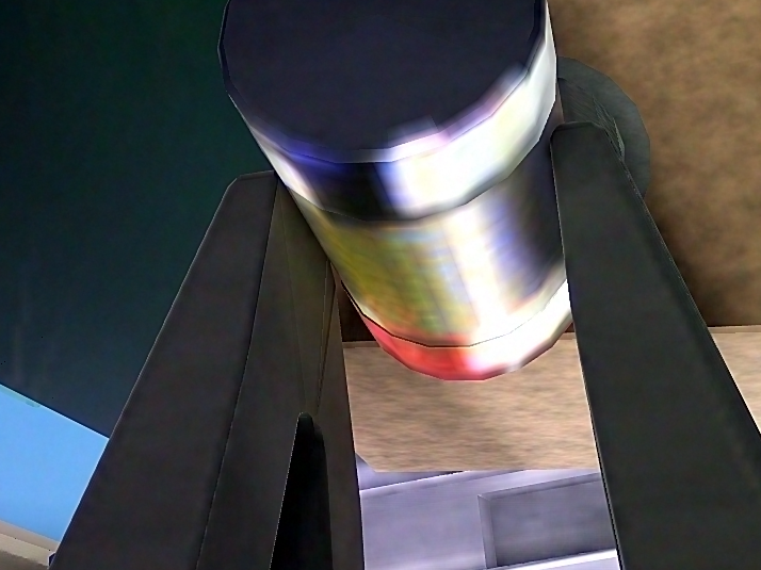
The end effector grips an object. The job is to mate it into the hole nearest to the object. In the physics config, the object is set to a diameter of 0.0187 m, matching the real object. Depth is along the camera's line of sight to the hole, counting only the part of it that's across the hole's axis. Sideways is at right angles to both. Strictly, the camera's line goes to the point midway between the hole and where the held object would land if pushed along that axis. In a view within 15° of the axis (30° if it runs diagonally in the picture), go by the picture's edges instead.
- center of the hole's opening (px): (510, 168)
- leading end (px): (471, 273)
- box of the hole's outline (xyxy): [399, 72, 624, 272]
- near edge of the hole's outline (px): (554, 261)
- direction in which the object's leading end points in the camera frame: [0.15, 0.45, 0.88]
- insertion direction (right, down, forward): [0.21, 0.45, 0.87]
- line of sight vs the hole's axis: 32 degrees
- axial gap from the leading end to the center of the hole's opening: 1.9 mm

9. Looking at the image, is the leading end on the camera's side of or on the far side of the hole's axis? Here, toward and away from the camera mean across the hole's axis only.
camera's side

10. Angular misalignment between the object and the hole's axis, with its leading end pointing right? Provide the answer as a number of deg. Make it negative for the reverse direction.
-4

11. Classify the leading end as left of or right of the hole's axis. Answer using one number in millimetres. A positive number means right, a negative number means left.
-6.4
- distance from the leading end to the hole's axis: 10.8 mm
